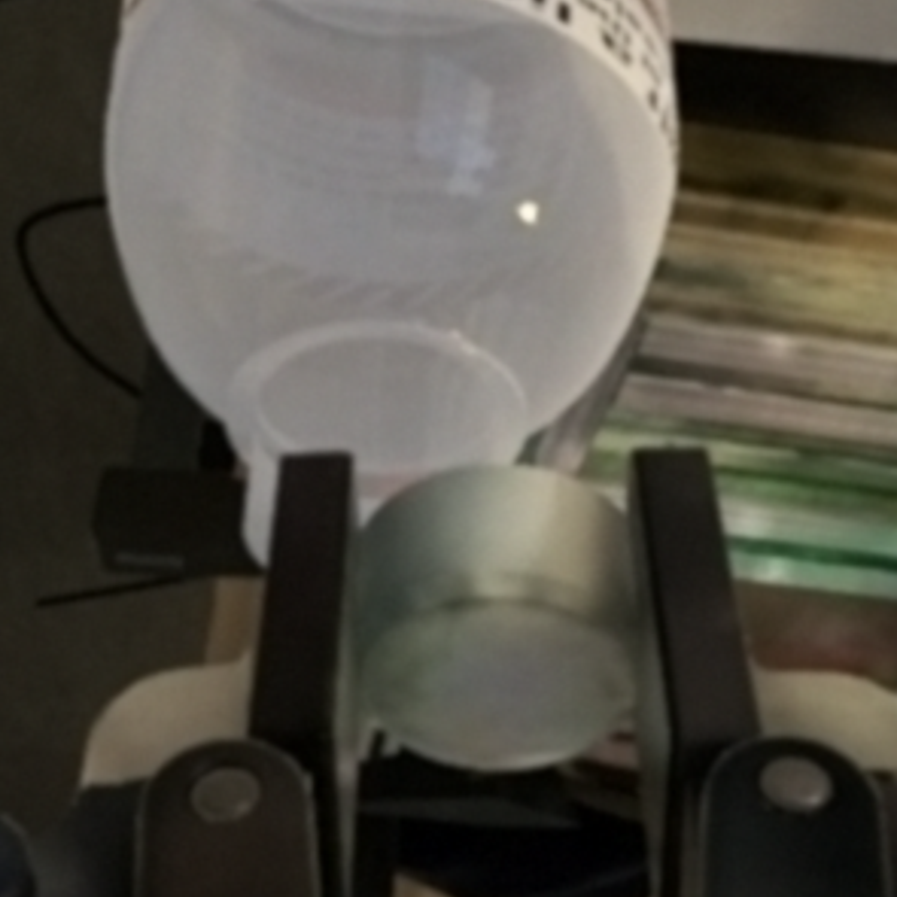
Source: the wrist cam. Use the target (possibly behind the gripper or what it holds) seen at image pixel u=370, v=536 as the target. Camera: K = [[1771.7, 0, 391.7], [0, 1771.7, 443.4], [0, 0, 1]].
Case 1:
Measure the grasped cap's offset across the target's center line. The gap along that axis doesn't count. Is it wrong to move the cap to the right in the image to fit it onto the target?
Yes
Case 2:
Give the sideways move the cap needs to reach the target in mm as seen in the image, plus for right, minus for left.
-12.1 mm
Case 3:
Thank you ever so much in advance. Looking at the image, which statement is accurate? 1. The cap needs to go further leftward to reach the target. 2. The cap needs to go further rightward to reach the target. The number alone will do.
1
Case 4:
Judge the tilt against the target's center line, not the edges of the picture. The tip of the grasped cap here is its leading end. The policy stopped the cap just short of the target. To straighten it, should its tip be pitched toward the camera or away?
Its tip should be pitched toward the camera.
